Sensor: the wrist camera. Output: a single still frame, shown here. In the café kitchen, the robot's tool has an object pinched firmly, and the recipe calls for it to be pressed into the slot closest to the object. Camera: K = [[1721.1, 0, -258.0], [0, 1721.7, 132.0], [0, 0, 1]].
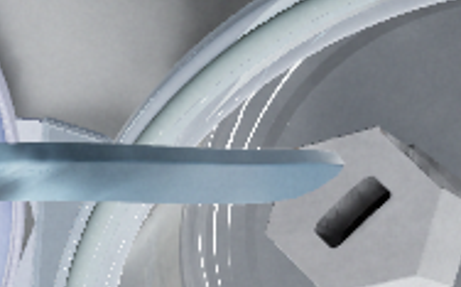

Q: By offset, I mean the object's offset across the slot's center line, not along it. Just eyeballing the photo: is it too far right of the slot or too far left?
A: It's too far right.
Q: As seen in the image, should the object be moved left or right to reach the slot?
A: Left
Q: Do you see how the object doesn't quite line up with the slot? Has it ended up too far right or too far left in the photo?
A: It's ended up too far right.
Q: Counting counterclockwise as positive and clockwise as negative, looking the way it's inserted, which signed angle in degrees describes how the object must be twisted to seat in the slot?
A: 14.0°
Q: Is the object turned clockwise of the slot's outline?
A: Yes.
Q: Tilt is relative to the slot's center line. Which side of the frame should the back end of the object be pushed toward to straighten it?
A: Right
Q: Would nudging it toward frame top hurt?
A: Yes
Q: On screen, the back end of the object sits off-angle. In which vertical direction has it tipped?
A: Down
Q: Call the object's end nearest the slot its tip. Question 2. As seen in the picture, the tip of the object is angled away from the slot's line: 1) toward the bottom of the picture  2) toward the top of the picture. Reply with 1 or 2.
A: 2
